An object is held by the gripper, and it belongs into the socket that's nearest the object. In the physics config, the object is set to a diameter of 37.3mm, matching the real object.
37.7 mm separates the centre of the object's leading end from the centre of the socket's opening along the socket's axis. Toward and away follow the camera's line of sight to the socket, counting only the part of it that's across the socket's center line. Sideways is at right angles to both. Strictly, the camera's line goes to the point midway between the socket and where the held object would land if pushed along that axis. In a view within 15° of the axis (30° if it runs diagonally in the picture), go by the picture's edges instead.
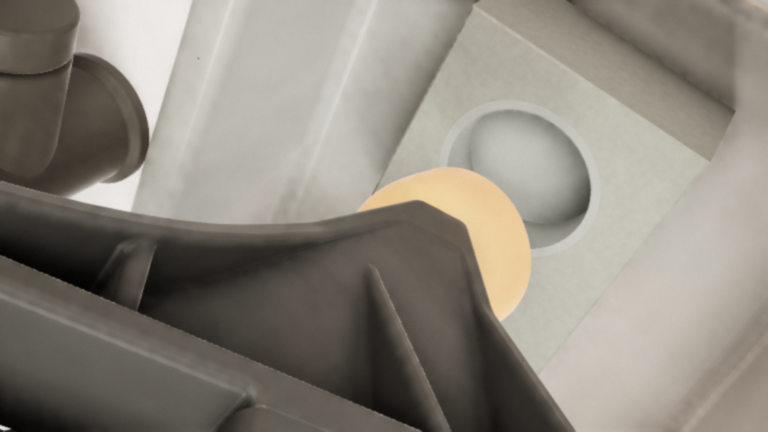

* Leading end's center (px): (456, 248)
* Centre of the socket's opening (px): (516, 181)
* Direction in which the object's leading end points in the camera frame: [0.56, -0.23, 0.80]
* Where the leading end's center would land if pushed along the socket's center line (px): (514, 184)

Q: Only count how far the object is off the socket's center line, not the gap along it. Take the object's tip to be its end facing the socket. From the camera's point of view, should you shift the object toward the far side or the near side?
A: The near side

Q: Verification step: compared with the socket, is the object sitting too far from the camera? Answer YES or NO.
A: YES

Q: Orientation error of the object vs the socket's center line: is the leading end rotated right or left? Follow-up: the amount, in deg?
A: 11° right

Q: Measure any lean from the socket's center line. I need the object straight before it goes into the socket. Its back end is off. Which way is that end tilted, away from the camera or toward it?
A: Toward the camera.
